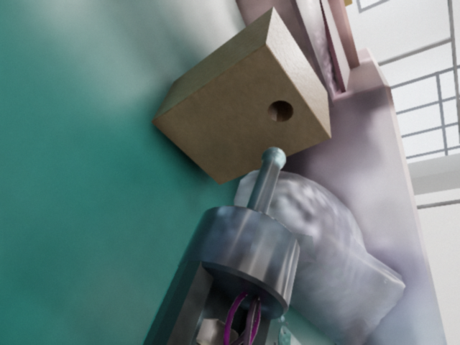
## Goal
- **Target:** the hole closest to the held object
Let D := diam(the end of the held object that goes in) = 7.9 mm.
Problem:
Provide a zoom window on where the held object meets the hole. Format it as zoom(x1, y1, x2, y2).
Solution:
zoom(190, 30, 380, 220)
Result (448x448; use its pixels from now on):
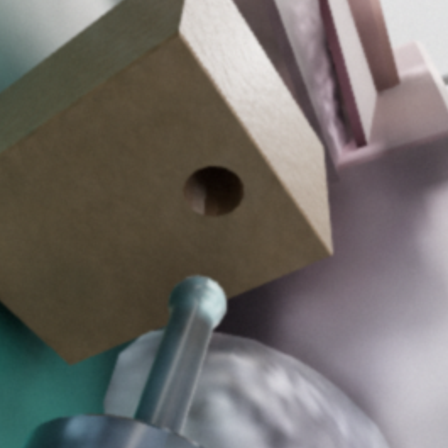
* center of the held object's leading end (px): (203, 285)
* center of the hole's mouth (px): (213, 192)
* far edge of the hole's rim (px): (211, 216)
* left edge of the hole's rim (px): (183, 190)
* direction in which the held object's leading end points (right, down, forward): [0.32, -0.72, 0.62]
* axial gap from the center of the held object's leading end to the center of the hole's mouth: 21 mm
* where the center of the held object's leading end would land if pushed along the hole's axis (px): (211, 196)

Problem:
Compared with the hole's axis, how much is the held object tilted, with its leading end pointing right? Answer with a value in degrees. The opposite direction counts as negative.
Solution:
+9

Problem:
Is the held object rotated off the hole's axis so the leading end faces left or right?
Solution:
right

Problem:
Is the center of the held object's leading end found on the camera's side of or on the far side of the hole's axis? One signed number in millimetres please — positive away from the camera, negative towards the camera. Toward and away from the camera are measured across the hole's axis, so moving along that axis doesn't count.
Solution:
+1

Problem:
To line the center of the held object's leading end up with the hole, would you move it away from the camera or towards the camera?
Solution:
towards
